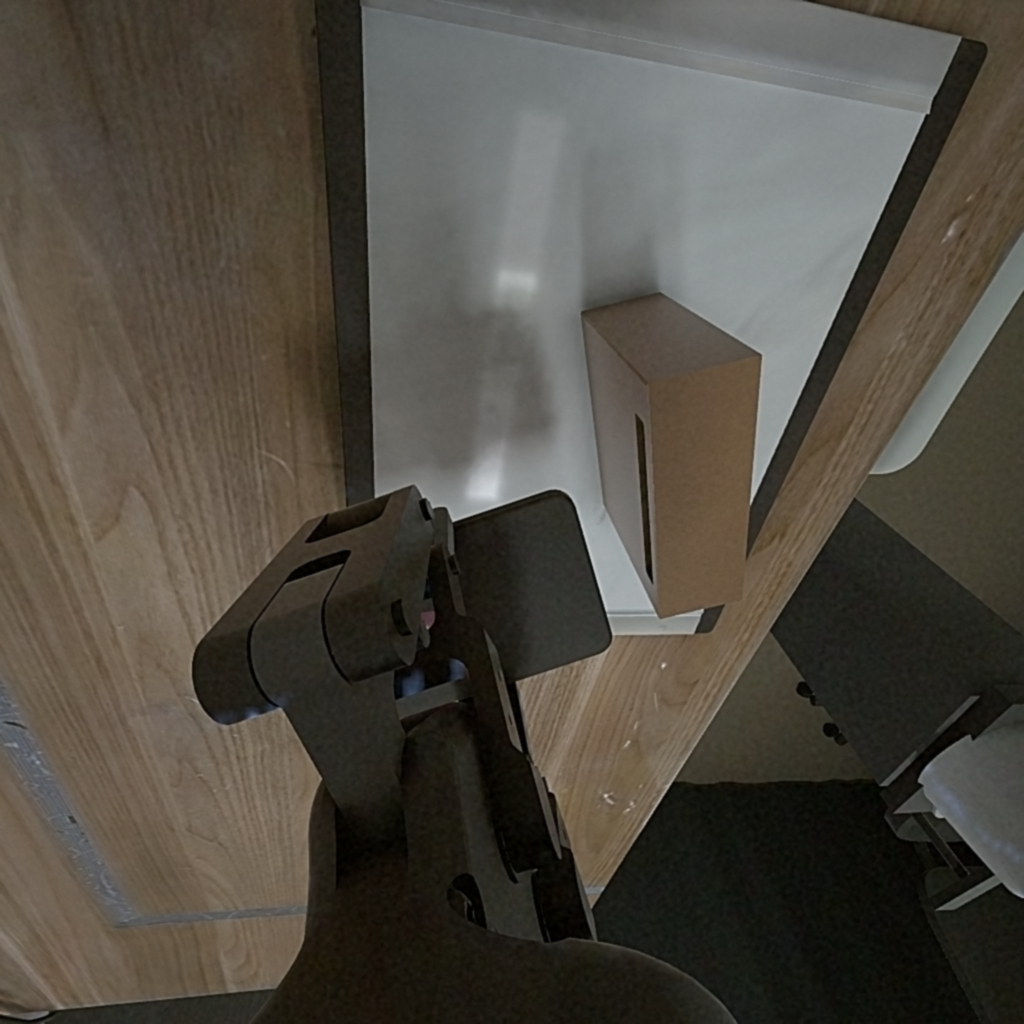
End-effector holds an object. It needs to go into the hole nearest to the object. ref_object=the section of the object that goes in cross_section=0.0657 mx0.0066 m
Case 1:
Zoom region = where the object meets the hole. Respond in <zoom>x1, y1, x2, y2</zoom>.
<zoom>310, 290, 720, 700</zoom>
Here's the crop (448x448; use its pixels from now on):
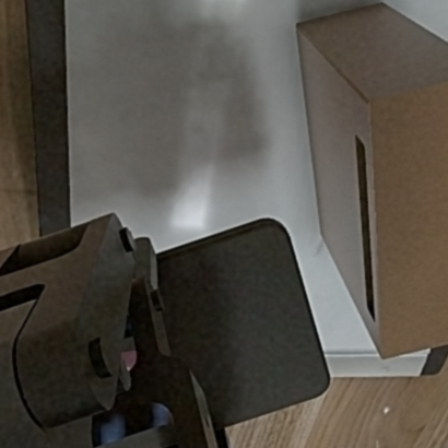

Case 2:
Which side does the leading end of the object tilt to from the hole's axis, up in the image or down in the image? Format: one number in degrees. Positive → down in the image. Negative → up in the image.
-5

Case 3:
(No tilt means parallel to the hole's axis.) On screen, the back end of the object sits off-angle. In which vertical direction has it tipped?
Down

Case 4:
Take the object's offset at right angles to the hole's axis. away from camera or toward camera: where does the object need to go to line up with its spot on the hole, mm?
toward camera, 4.5 mm

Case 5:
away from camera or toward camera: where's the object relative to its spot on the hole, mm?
away from camera, 4.5 mm

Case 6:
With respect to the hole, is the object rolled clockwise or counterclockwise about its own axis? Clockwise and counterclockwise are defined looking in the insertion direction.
Counterclockwise

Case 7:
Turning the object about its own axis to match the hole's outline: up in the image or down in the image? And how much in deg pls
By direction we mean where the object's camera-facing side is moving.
Down, 12°

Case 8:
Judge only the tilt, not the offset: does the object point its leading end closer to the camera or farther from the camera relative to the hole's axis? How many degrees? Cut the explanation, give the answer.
Closer, 1°
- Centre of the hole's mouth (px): [366, 237]
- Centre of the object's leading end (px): [309, 306]
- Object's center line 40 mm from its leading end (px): [189, 346]
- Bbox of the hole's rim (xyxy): [355, 133, 375, 324]
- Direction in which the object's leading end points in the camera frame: [0.95, -0.32, -0.02]
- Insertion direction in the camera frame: [0.97, -0.23, -0.01]
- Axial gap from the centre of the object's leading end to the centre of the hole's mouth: 21.5 mm
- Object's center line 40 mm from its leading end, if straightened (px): [186, 335]
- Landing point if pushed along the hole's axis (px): [376, 290]
